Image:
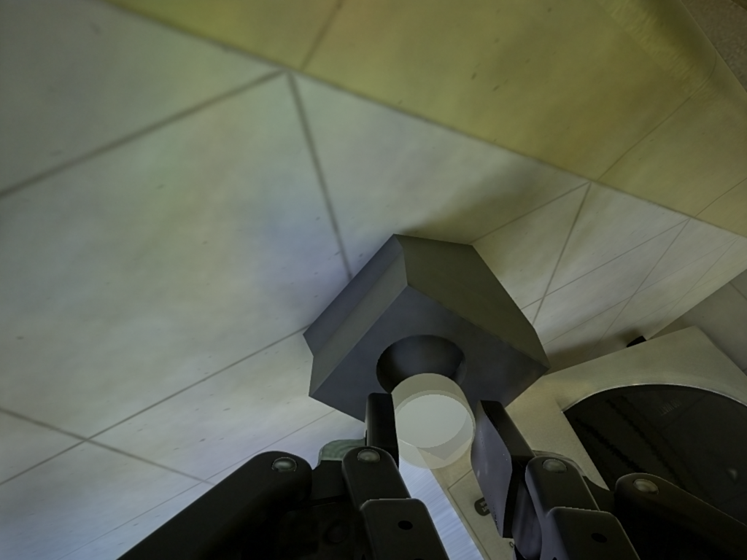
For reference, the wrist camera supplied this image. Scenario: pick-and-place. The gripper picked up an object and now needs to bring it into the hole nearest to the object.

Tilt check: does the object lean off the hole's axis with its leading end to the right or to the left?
left
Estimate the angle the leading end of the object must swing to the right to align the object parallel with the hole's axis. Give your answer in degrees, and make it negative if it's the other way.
4
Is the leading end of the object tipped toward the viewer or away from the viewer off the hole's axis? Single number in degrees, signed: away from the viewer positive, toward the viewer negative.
18
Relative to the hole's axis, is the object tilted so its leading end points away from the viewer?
yes
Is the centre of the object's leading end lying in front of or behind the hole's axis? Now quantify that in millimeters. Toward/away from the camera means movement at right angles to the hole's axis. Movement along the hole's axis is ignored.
behind, 11.1 mm
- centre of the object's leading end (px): [426, 411]
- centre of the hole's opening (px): [421, 370]
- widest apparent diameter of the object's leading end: 82 px
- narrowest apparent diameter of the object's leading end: 73 px
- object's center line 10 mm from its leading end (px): [431, 426]
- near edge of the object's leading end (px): [420, 373]
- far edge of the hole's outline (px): [425, 402]
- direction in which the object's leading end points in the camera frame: [-0.04, -0.25, 0.97]
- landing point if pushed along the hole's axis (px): [424, 394]
